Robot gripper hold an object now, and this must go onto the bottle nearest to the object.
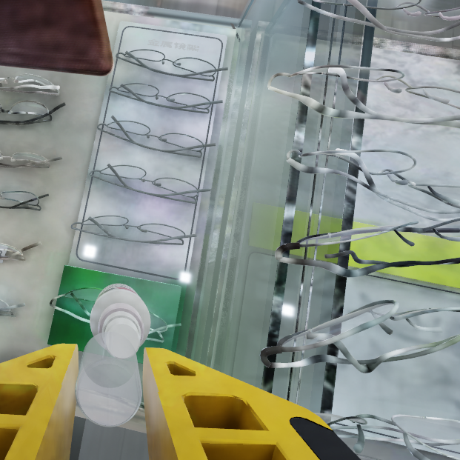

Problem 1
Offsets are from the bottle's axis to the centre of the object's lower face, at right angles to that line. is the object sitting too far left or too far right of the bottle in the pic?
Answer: too far left
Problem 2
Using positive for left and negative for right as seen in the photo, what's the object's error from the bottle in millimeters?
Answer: +4.2 mm
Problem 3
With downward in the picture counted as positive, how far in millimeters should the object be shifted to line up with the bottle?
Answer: -1.9 mm
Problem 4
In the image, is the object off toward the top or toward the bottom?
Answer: Bottom
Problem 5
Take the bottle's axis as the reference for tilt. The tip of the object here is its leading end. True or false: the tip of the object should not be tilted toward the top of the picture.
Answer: True
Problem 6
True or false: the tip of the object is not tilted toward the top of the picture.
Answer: False
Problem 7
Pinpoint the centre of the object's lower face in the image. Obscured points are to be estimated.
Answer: (109, 359)
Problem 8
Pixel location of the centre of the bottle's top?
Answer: (122, 340)
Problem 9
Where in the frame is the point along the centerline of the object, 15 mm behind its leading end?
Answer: (108, 378)
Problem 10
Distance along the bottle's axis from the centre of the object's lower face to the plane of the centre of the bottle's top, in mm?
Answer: Unclear from nearly end-on: roughly 8 to 23 mm. A look from the side would help.
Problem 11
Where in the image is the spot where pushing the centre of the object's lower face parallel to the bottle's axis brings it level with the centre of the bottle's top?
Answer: (110, 346)
